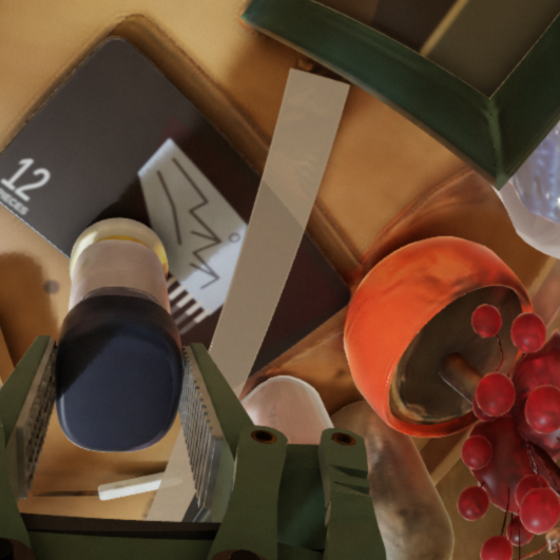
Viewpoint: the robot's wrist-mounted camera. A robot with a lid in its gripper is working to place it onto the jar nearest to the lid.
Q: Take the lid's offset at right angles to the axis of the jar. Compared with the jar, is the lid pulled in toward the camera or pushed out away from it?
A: Pulled in
